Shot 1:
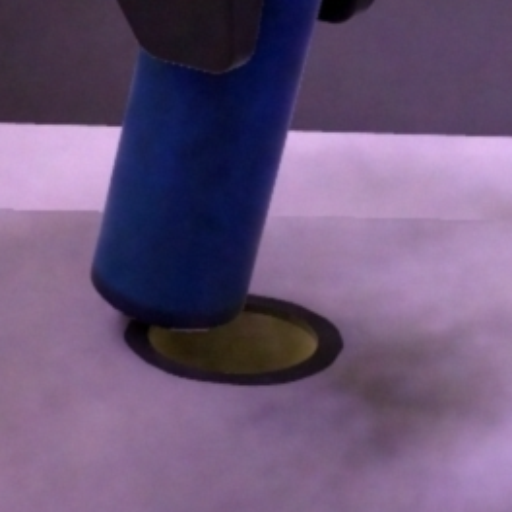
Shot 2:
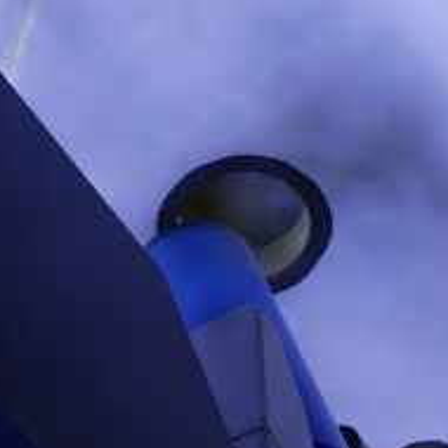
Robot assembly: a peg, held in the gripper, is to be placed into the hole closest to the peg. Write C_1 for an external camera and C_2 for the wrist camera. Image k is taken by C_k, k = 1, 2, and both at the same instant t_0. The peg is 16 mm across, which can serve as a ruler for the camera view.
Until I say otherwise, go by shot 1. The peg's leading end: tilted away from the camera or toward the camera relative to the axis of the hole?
Away
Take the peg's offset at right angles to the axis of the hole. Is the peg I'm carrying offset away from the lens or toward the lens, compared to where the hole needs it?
It's offset away from the lens.
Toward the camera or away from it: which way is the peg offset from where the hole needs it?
Away
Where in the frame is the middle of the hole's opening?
[233, 337]
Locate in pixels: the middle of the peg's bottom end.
[167, 289]
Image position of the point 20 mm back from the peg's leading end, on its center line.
[207, 119]
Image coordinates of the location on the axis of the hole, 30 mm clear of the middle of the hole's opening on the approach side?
[248, 56]
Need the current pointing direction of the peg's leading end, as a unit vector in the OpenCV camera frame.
[-0.25, 0.84, 0.48]
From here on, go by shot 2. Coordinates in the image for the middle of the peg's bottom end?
[192, 275]
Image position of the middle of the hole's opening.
[243, 229]
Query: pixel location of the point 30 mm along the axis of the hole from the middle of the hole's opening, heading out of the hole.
[255, 377]
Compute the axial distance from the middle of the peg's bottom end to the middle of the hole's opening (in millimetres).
3 mm
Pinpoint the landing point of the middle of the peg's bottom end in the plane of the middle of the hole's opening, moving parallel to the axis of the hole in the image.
[192, 262]
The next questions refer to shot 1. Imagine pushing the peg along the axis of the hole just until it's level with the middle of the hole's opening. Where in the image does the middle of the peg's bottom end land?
[166, 316]
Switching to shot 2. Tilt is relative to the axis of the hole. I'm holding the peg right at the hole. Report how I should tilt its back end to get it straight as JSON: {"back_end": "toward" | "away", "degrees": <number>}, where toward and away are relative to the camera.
{"back_end": "away", "degrees": 6}
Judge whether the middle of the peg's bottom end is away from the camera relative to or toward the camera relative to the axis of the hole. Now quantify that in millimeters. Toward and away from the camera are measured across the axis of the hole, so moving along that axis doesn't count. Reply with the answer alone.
Away, 5 mm
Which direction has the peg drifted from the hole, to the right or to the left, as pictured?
It has drifted to the left.
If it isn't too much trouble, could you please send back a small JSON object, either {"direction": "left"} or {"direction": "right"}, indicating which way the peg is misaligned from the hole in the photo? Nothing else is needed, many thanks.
{"direction": "left"}
